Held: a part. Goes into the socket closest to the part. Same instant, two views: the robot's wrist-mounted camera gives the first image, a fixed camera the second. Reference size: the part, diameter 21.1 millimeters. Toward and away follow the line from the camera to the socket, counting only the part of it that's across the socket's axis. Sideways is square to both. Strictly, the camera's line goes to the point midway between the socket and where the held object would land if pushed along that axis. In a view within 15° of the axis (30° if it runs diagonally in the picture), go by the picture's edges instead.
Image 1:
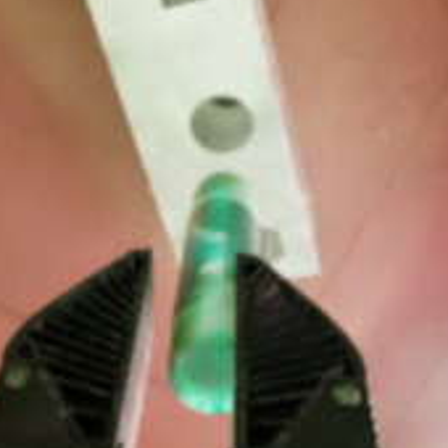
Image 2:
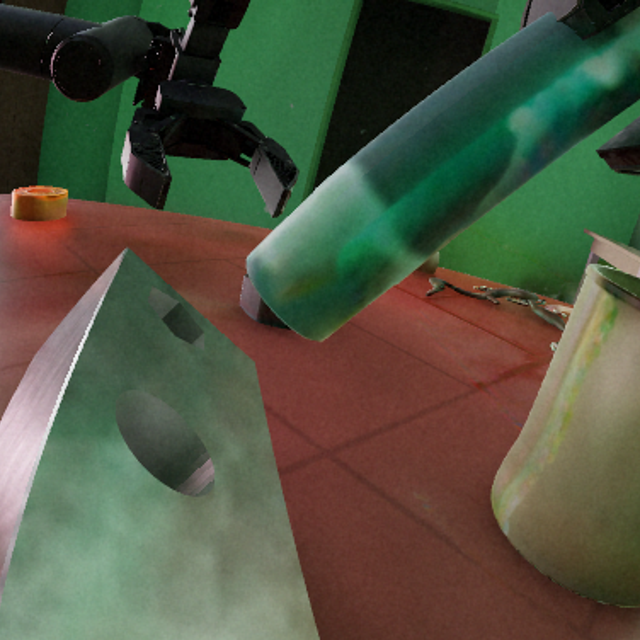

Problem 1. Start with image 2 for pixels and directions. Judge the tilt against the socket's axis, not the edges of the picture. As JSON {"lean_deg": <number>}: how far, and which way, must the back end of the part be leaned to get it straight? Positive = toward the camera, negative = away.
{"lean_deg": -8}
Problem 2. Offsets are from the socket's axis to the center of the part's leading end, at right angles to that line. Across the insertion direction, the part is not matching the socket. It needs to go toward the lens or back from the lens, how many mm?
Toward the lens, 12 mm.
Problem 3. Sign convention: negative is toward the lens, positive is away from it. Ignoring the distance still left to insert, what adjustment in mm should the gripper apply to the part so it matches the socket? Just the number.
-12
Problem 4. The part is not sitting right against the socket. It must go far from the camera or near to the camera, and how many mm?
Near to the camera, by 12 mm.
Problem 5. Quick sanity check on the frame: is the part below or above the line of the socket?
Above
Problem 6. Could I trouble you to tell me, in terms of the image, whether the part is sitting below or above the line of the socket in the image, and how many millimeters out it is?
Above, 4 mm
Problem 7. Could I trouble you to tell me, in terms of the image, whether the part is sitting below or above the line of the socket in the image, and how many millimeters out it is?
Above, 4 mm
